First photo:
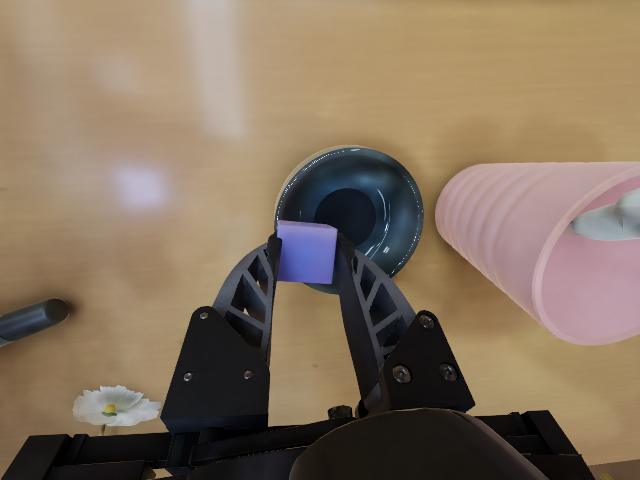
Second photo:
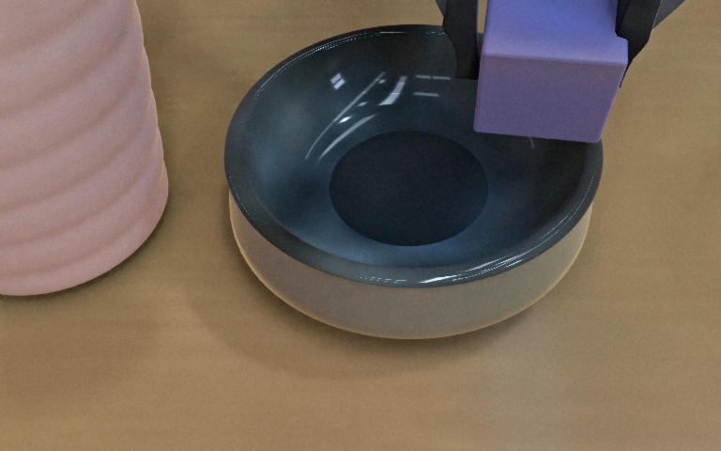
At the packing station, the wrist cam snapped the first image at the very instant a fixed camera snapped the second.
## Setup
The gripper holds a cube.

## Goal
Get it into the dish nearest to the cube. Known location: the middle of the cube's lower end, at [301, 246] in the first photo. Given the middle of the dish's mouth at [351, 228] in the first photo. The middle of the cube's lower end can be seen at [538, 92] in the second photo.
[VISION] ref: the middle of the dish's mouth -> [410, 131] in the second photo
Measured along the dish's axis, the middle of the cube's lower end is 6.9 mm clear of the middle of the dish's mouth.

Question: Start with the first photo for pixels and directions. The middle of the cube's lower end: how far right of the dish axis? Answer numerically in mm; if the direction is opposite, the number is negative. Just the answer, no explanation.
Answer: -32.3
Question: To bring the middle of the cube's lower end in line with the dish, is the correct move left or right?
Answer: right
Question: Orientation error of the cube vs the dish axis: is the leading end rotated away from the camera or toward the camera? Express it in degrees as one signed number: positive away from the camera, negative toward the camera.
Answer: 9
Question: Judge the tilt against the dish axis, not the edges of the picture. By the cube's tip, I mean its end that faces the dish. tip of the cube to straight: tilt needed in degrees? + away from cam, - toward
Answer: -9°
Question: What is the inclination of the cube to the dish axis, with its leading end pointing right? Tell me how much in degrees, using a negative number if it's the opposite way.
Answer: -7
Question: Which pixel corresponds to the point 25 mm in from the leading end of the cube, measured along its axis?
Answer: [305, 253]
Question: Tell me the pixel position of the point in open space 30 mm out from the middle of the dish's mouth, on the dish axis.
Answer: [363, 244]
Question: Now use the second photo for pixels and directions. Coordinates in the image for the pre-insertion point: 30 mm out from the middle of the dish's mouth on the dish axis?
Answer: [416, 28]
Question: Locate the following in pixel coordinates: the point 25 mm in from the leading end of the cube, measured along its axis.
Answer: [554, 18]
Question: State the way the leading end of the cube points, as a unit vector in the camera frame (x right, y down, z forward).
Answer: [0.08, 0.49, 0.87]
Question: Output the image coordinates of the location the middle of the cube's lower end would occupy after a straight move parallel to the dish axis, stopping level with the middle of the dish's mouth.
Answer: [533, 113]
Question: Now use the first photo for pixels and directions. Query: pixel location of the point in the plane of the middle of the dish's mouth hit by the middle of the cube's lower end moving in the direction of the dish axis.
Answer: [300, 242]
